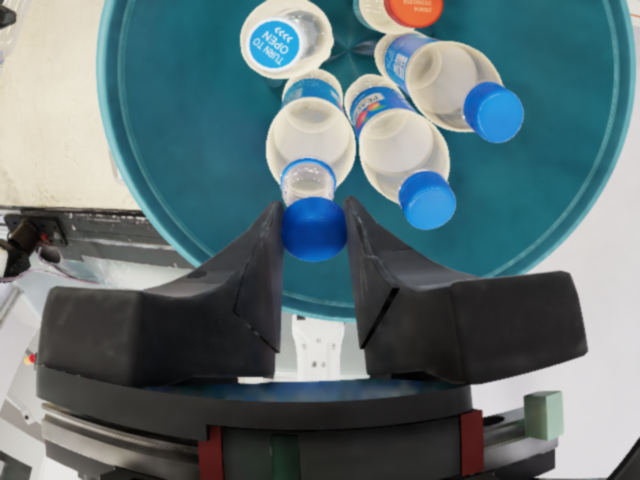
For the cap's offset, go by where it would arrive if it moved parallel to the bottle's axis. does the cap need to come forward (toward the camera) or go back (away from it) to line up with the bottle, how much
forward, 2 mm
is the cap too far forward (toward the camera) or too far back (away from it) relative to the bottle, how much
too far back, 2 mm
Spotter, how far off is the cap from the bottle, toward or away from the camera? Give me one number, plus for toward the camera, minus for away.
-2 mm
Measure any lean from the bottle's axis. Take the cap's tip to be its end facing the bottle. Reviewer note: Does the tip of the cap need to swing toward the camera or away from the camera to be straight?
The tip needs to swing 4° away from the camera.
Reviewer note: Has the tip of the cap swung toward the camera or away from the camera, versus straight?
The tip has swung 4° toward the camera.
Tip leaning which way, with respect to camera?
Toward the camera.
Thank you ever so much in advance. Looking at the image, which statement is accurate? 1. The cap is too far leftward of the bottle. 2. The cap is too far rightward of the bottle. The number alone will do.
2
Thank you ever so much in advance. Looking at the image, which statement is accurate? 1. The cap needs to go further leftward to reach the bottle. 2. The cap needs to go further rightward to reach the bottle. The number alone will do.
1
